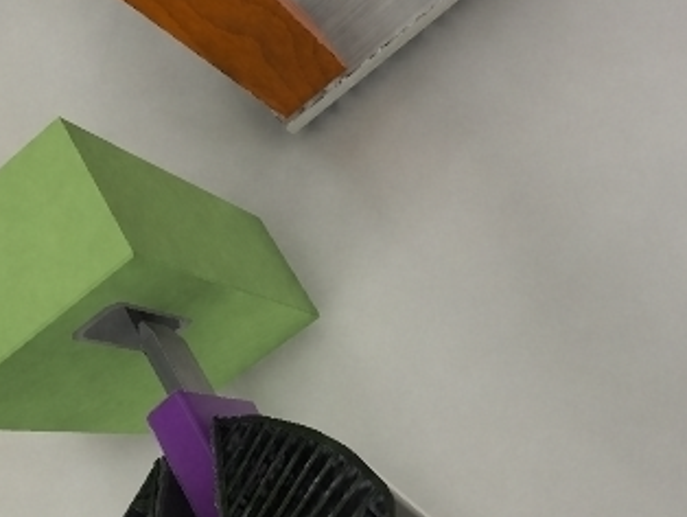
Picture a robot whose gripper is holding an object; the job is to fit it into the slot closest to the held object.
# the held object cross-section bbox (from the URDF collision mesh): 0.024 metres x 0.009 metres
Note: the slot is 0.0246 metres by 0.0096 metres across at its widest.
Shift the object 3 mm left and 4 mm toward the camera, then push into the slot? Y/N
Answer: No. That move goes the wrong way. Tilt the object's tail end 6° away from the camera, pivoting on its leading end. Roll it 3° clockwise, as seen from its tail end. Shift the object 3 mm left and 4 mm away from the camera. Then guide it straight in.
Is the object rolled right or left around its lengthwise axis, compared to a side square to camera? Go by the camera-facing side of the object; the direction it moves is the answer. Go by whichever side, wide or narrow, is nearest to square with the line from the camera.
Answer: left
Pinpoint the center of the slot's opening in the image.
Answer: [135, 328]
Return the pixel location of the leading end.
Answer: [152, 324]
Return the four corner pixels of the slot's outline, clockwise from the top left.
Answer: [77, 336], [118, 305], [187, 321], [150, 349]
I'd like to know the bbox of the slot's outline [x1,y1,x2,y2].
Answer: [77, 305, 187, 349]
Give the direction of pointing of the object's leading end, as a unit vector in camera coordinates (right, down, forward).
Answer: [-0.47, -0.74, 0.48]
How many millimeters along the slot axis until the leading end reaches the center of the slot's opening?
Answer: 2 mm
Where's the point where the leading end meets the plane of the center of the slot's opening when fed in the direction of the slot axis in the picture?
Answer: [147, 314]
